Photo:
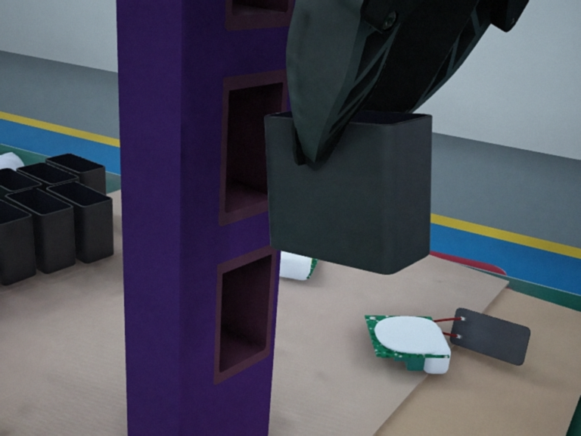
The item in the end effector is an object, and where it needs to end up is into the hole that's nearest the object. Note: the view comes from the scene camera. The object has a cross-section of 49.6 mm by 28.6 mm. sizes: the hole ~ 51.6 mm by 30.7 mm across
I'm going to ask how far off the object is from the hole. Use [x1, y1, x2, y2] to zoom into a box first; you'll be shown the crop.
[110, 0, 430, 320]
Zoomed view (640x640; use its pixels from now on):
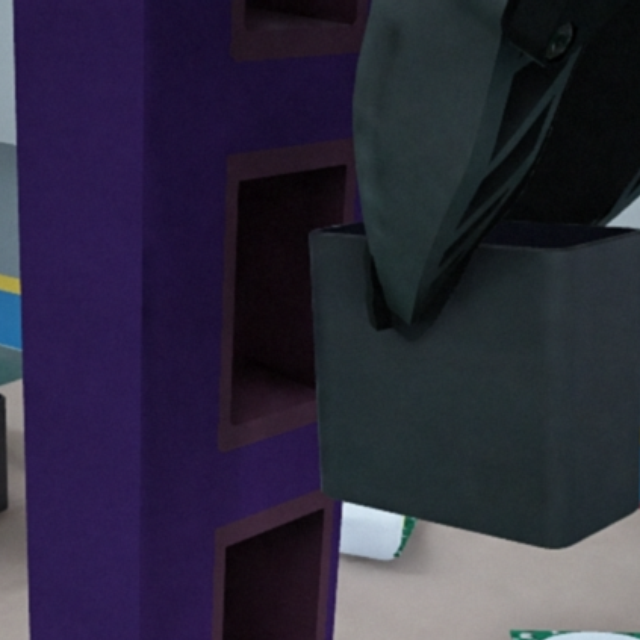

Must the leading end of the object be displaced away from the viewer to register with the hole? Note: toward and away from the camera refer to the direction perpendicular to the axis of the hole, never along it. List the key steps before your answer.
Leading end at [357, 353], hole at [288, 295]
Gap along the axis ≈ 29.8 mm
Pushed straight in, it lands at [249, 313]
Its miss has a component of 30.7 px toward the viewer
Scale that way ≈ 3.31 px/mm
Offset = 30.7 / 3.31 = 9.3 mm
=> yes

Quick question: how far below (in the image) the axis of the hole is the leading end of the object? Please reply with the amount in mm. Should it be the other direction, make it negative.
6.1

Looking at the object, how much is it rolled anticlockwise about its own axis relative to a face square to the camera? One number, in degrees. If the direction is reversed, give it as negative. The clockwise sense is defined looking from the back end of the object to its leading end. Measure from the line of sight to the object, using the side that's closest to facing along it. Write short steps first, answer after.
Across its leading end, its midline runs from [352, 222] to [362, 477]
Square to the camera, that would run from [375, 223] to [338, 481]
So it's rolled about 16° anticlockwise
=> 16

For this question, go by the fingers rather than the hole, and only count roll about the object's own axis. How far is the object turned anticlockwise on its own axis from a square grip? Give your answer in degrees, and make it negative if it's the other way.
1

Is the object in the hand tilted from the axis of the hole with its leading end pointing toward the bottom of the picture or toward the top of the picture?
down

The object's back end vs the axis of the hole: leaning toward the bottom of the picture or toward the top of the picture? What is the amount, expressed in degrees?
up, 9°

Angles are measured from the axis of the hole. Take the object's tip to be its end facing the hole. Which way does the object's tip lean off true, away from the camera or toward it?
Away

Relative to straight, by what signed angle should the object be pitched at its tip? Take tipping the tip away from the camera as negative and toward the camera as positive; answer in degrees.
+2°
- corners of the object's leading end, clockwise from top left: [303, 231], [397, 214], [404, 461], [315, 495]
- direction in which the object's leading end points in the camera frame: [-0.76, -0.15, 0.63]
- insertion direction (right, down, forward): [-0.73, -0.31, 0.60]
